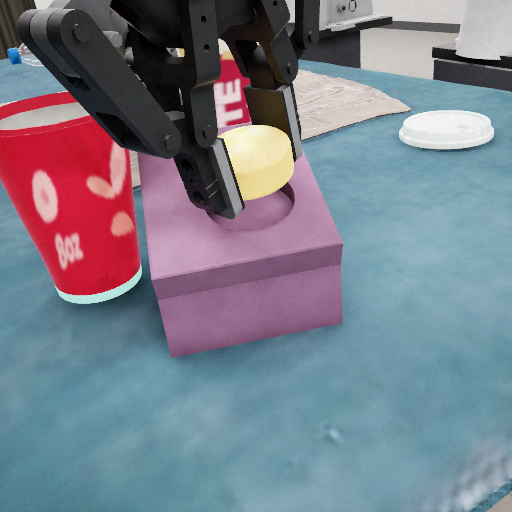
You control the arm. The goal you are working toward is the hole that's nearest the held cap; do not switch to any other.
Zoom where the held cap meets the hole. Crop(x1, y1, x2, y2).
crop(180, 120, 360, 300)
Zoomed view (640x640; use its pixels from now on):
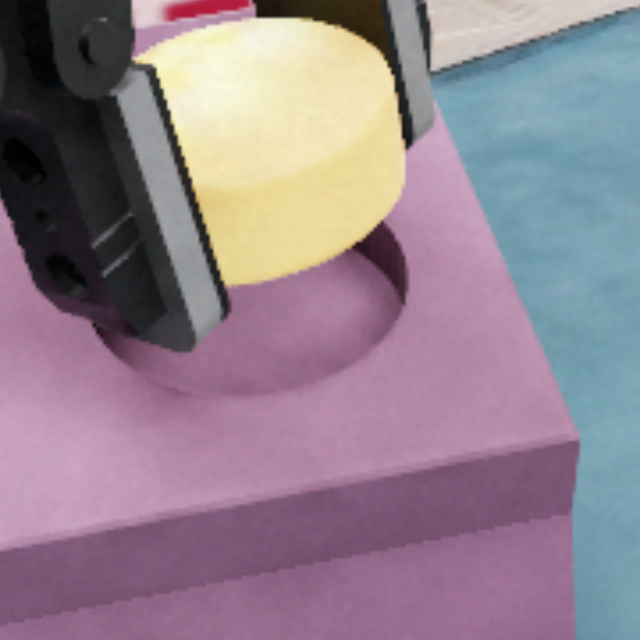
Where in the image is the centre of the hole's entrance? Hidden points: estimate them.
(246, 280)
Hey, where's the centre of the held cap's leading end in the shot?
(258, 203)
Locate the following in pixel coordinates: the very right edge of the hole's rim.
(408, 269)
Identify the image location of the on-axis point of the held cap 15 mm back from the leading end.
(237, 104)
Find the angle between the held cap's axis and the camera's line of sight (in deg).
56°
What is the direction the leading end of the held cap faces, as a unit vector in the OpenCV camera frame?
[0.17, 0.72, 0.67]
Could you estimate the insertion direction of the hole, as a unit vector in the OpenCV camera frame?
[0.04, 0.64, 0.77]
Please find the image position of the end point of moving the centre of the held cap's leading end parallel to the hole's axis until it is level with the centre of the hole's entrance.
(263, 290)
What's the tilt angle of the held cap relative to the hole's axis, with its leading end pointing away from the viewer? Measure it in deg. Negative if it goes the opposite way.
-7
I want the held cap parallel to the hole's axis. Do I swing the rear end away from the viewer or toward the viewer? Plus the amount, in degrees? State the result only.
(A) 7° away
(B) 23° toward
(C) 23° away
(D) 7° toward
D
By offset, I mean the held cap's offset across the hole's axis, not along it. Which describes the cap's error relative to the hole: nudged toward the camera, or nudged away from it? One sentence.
It's nudged toward the camera.
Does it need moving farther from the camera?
Yes.
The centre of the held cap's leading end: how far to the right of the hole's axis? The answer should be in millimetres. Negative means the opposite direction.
+2.2
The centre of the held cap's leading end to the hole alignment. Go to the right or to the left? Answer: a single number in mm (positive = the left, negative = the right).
+2.2
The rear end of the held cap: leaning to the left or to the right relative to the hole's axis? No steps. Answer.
Left
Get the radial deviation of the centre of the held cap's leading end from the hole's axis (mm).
3.2 mm
